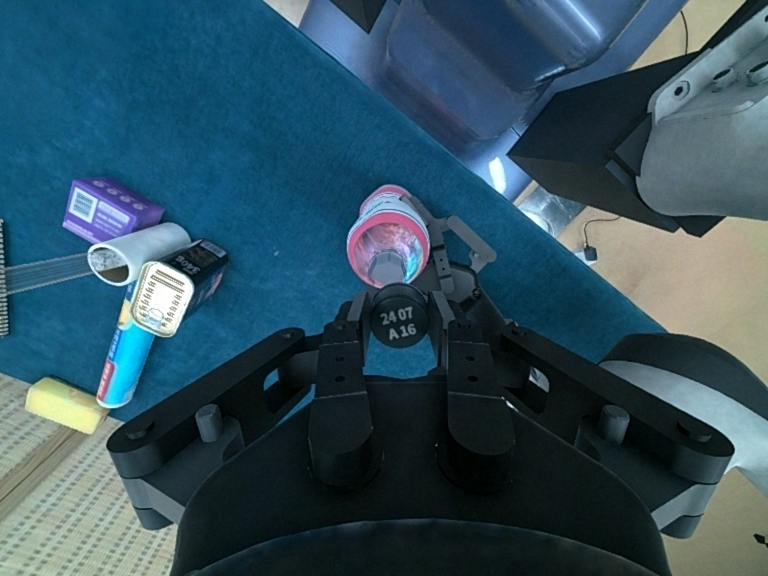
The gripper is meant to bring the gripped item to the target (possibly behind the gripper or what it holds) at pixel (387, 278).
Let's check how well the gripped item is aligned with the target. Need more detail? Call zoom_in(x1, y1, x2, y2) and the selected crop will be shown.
zoom_in(330, 240, 470, 380)
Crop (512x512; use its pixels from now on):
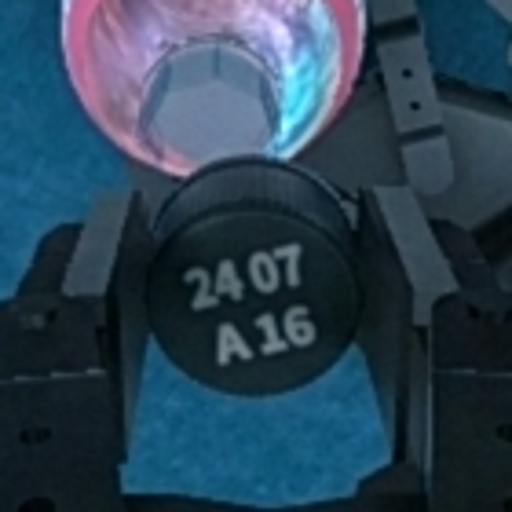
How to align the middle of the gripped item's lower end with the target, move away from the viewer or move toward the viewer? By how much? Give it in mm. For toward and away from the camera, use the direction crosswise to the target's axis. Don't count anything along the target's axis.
toward, 4.5 mm
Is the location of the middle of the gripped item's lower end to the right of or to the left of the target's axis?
right
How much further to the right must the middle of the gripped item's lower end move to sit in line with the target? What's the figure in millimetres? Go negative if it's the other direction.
-6.4
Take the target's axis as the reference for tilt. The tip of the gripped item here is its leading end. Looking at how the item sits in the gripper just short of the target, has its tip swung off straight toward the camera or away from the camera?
Its tip has swung 7° away from the camera.
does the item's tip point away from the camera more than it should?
yes
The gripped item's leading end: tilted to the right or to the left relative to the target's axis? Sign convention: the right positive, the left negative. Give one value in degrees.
0
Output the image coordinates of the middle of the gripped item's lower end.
(251, 250)
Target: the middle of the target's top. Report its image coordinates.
(210, 141)
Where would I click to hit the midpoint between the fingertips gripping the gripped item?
(253, 268)
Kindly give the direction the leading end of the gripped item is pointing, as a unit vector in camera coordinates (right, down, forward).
[0.03, -0.34, 0.94]
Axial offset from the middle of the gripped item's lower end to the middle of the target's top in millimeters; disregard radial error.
30.0 mm
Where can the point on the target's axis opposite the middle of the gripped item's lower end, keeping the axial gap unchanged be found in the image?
(208, 225)
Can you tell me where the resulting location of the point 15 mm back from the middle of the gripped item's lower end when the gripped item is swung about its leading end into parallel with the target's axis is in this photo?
(254, 305)
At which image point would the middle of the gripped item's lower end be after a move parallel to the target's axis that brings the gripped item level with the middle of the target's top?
(246, 163)
